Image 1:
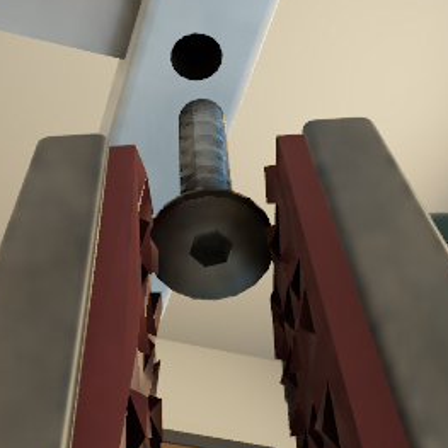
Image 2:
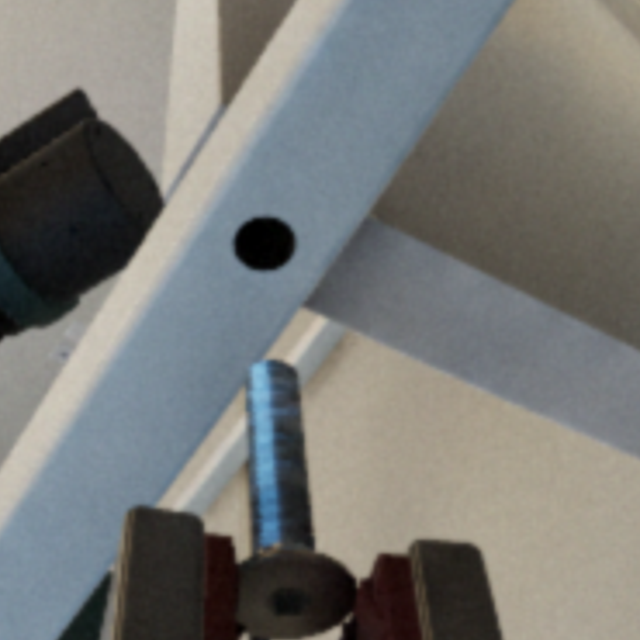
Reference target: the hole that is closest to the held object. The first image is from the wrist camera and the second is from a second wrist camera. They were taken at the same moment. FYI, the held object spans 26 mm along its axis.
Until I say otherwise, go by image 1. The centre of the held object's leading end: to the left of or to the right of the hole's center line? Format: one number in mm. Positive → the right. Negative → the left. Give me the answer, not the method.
-0.1
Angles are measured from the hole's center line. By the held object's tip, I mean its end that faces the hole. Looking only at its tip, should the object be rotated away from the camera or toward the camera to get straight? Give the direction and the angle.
Toward the camera, 6°
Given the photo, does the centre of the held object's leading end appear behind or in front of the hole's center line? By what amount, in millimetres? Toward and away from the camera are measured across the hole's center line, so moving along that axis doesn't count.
In front, 2.7 mm
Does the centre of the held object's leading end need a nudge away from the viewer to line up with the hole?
Yes
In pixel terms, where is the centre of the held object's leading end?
(201, 117)
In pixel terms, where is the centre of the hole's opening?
(196, 57)
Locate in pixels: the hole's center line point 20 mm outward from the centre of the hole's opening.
(205, 141)
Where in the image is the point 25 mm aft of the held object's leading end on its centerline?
(210, 243)
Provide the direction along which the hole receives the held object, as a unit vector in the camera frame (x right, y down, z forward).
[-0.05, -0.56, 0.82]
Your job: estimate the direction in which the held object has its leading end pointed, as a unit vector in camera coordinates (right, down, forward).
[-0.03, -0.48, 0.88]
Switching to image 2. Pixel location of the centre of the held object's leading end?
(271, 375)
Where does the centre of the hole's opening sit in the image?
(264, 243)
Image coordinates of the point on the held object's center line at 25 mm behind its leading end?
(287, 593)
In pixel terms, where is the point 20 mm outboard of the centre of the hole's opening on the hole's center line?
(275, 352)
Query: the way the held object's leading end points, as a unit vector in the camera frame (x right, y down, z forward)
[-0.06, -0.46, 0.89]
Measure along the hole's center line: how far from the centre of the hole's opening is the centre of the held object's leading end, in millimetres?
19.7 mm
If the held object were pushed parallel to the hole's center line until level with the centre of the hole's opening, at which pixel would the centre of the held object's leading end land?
(262, 266)
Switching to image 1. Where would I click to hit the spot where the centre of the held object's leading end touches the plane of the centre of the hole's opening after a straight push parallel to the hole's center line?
(193, 37)
